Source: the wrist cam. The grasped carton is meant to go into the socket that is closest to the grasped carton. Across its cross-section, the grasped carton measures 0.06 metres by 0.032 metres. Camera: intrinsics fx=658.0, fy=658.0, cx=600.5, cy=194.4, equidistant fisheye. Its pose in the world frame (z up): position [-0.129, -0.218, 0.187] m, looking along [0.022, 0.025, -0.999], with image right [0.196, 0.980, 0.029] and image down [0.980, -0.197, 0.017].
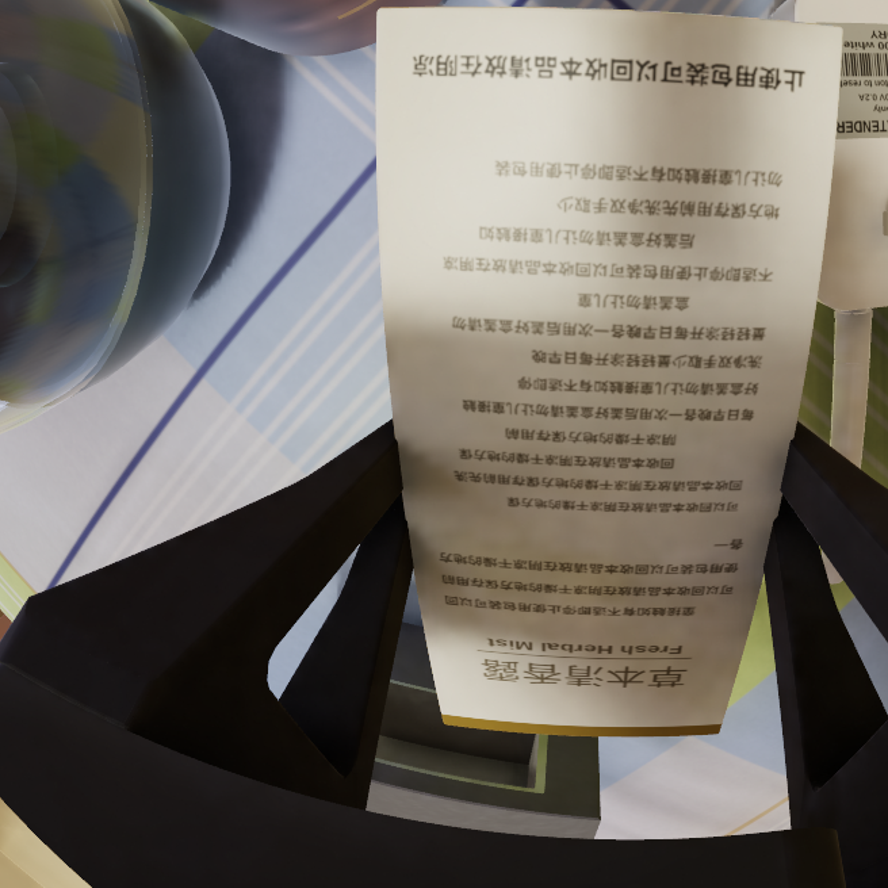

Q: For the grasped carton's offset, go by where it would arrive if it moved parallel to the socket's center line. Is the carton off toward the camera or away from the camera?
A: toward the camera
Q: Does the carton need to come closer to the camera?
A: No.
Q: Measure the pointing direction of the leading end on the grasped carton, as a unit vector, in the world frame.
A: [0.96, -0.23, -0.19]
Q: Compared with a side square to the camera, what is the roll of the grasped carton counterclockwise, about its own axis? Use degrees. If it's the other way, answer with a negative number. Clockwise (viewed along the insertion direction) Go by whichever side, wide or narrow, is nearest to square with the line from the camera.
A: 0
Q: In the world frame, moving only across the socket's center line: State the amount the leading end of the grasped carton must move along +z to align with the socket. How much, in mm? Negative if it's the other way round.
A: -17.0
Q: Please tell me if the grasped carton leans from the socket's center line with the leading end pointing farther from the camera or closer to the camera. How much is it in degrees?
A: Farther, 11°
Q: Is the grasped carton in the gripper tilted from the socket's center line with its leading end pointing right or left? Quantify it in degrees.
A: Right, 8°
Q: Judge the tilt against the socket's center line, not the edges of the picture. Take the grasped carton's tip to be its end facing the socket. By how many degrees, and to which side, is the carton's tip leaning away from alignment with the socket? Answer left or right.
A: 8 degrees, right
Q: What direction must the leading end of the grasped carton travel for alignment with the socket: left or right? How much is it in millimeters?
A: Left, 35.6 mm
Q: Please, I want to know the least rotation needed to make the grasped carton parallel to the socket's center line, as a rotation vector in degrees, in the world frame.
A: [-4, -10, -8]
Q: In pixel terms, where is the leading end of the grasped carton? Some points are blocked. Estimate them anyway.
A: (582, 683)
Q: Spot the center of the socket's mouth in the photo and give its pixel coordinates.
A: (433, 730)
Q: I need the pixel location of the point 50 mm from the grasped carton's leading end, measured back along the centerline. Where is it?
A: (589, 534)
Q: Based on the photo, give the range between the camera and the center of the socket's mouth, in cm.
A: 21.2 cm
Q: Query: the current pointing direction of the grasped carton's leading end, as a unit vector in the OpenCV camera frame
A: [-0.04, 0.98, 0.20]
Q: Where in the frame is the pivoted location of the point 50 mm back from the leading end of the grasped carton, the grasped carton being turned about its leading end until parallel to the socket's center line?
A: (624, 510)
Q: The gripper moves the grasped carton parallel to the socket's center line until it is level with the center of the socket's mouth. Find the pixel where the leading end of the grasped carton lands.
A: (553, 792)
